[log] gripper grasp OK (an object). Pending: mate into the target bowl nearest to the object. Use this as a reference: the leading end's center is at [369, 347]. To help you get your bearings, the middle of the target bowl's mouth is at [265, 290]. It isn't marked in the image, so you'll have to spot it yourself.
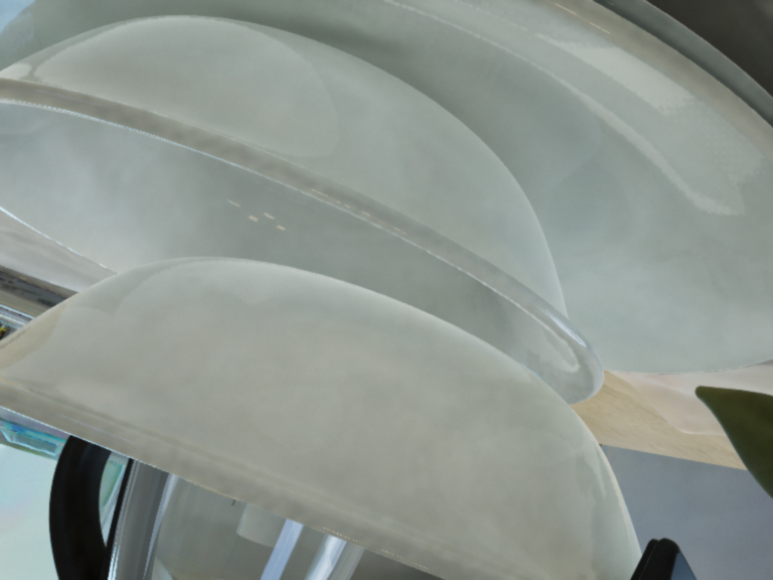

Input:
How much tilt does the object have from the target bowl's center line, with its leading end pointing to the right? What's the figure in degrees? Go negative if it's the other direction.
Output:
1

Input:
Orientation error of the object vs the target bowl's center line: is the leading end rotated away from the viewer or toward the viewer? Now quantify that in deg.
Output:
Away, 4°

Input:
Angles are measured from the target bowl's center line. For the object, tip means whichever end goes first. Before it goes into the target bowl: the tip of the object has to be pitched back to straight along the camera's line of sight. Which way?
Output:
Toward the lens
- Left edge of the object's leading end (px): [186, 273]
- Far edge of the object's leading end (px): [344, 378]
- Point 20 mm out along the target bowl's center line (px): [227, 382]
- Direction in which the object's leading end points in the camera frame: [0.34, -0.88, 0.32]
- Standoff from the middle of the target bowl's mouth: 3.9 mm
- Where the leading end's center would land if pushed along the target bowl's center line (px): [375, 330]
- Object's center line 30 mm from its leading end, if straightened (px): [316, 493]
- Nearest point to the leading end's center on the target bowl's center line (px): [257, 308]
